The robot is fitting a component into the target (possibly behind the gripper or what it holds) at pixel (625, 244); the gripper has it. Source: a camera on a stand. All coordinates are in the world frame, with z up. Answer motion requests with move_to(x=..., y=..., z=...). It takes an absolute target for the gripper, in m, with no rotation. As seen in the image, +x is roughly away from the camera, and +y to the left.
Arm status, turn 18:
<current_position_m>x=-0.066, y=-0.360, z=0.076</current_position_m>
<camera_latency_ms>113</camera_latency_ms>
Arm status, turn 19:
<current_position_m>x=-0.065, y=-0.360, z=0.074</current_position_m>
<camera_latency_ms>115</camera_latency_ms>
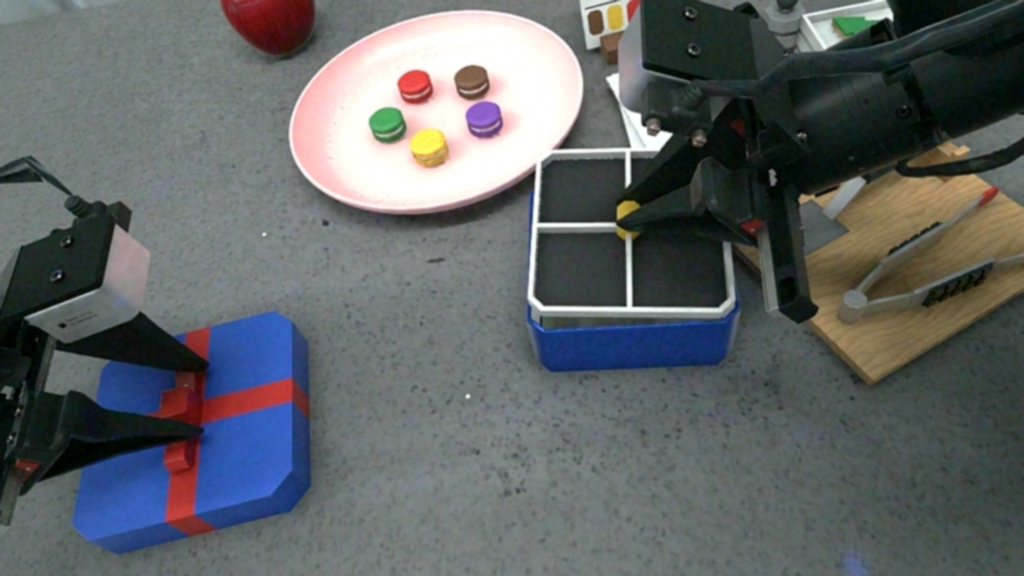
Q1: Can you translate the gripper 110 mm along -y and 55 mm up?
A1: move_to(x=-0.065, y=-0.470, z=0.129)
